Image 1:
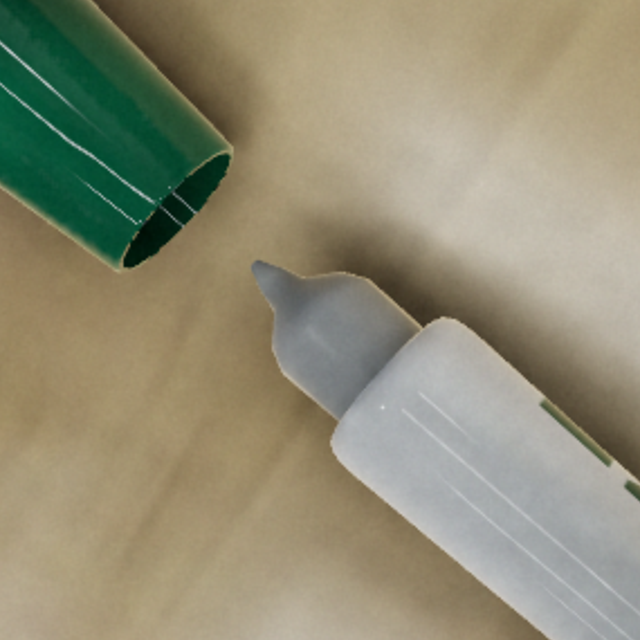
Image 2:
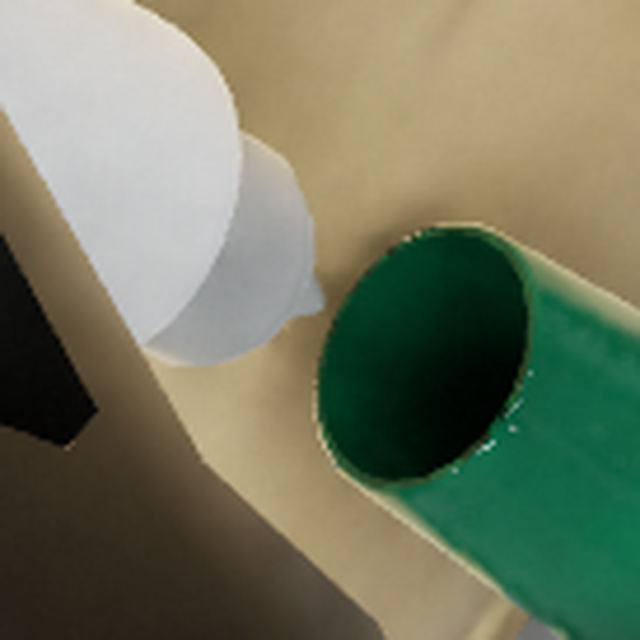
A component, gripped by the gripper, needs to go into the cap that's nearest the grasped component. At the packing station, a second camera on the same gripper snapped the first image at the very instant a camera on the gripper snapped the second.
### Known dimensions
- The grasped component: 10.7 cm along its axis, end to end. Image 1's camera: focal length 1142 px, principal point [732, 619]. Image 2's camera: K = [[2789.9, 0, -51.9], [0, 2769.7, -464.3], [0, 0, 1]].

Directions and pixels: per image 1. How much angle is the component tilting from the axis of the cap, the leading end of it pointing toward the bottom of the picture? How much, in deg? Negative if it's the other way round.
0
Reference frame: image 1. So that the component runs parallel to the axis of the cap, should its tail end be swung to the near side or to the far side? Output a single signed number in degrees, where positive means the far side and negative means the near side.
6
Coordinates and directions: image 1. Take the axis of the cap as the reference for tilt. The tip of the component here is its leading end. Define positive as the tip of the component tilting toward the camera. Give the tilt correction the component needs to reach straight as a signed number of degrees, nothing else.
6
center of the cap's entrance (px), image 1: [177, 211]
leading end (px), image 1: [254, 264]
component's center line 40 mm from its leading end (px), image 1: [586, 553]
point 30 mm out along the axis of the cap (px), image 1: [442, 441]
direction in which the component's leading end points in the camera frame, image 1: [-0.72, -0.64, -0.25]
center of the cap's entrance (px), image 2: [422, 354]
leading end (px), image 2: [317, 302]
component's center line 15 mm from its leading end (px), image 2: [119, 203]
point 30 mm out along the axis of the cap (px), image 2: [21, 95]
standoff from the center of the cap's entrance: 7 mm
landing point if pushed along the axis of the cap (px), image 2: [407, 361]
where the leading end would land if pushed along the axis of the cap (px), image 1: [184, 203]
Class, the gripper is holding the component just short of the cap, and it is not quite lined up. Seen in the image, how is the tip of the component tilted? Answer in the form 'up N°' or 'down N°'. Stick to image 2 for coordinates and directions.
up 4°
